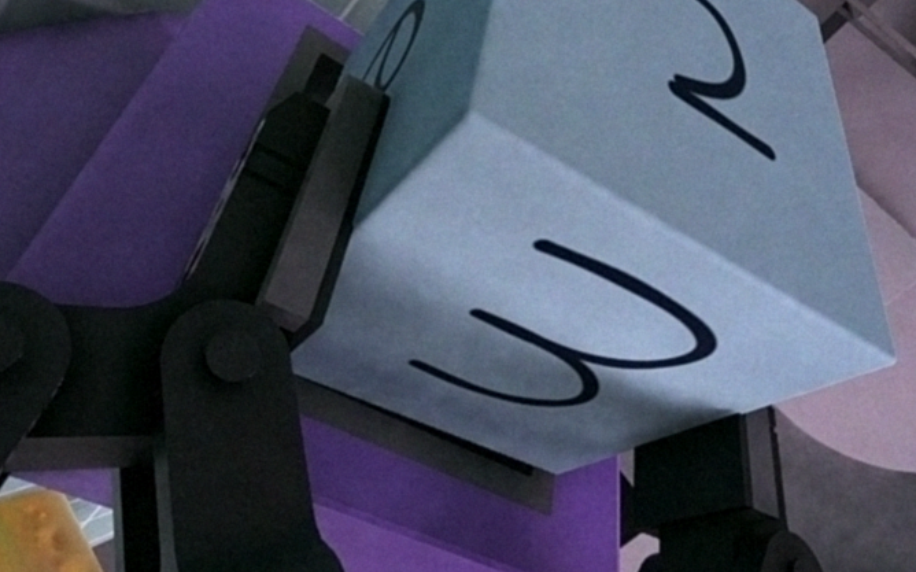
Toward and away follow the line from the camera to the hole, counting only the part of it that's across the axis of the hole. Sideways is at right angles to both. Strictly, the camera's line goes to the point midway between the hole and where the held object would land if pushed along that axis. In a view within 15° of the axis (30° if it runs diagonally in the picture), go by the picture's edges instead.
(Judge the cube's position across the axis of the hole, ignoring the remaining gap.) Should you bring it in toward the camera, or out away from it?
In toward the camera
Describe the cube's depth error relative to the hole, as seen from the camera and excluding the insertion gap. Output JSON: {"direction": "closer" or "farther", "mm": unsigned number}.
{"direction": "farther", "mm": 1}
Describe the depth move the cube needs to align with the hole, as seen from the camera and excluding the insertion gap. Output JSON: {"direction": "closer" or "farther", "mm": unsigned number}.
{"direction": "closer", "mm": 1}
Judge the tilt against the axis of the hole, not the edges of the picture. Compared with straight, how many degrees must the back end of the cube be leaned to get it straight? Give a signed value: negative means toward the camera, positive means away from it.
+4°
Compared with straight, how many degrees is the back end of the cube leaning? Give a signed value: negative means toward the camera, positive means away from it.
-4°
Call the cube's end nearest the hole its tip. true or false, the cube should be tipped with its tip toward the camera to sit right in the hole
true
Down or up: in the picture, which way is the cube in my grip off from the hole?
down
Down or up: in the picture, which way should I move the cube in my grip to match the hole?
up
